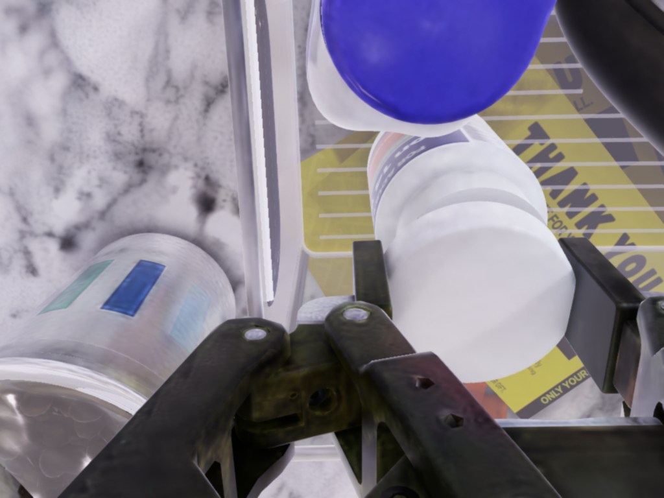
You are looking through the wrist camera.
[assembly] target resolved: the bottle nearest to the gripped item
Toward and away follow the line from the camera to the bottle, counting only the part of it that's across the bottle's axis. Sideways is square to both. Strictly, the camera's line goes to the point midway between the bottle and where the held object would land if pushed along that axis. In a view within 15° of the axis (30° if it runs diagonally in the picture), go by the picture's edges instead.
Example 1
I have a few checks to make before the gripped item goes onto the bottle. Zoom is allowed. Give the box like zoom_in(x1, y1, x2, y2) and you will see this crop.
zoom_in(280, 100, 640, 460)
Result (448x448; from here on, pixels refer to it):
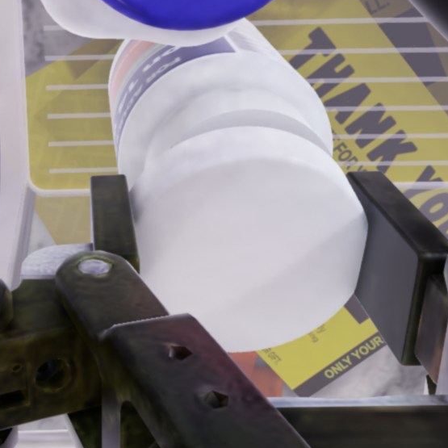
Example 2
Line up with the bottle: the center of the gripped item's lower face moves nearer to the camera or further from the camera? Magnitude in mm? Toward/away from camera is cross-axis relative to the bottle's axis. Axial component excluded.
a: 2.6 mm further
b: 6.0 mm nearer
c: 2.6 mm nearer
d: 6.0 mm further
a
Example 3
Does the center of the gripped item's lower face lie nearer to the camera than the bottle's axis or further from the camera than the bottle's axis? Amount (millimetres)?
Nearer, 2.6 mm
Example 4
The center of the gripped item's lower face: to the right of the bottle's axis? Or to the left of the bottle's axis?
Left
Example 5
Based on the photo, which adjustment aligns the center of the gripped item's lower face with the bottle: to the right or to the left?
Right
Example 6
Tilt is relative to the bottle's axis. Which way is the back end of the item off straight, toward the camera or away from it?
Away from the camera, by 7°.
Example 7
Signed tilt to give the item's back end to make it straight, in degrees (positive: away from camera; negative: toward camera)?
-7°
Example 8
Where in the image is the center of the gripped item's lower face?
(235, 229)
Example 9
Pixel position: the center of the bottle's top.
(244, 199)
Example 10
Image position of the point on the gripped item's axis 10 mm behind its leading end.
(244, 259)
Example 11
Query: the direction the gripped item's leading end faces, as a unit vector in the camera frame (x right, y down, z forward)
[0.01, -0.53, 0.85]
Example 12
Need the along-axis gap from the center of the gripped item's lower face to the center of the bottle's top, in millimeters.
16.1 mm
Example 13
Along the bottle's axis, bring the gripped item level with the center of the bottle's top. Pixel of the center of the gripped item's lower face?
(222, 196)
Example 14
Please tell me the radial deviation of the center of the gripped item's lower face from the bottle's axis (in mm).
4.9 mm
